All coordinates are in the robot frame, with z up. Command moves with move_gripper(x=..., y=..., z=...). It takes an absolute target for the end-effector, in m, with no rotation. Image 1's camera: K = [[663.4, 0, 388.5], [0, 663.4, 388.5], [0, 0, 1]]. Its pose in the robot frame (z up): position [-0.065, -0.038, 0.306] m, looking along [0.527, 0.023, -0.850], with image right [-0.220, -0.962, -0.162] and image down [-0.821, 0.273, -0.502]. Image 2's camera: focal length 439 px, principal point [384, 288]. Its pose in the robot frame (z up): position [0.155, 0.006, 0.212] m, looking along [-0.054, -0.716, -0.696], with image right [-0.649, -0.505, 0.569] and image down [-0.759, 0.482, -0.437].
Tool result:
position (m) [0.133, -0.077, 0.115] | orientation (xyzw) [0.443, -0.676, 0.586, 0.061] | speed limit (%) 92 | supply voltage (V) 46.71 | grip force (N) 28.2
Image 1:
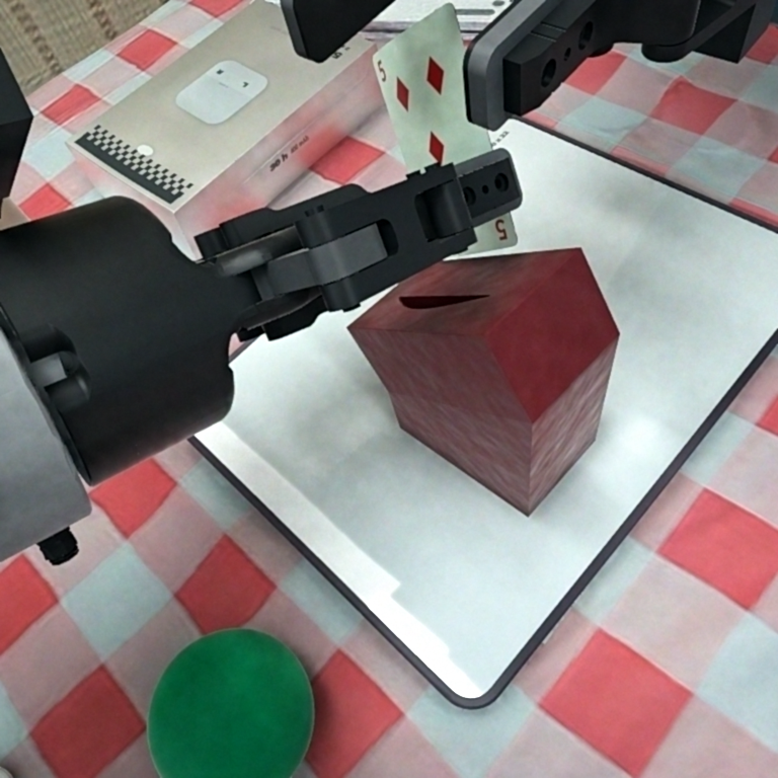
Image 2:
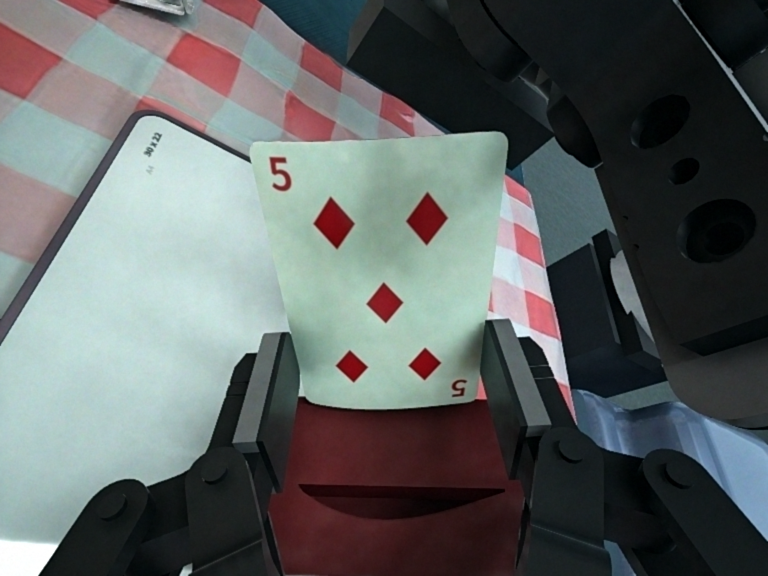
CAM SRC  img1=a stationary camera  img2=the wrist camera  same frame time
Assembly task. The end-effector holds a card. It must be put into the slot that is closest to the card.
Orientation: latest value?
[0.443, -0.676, 0.586, 0.061]
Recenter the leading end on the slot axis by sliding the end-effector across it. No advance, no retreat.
move_gripper(x=0.115, y=-0.055, z=0.119)
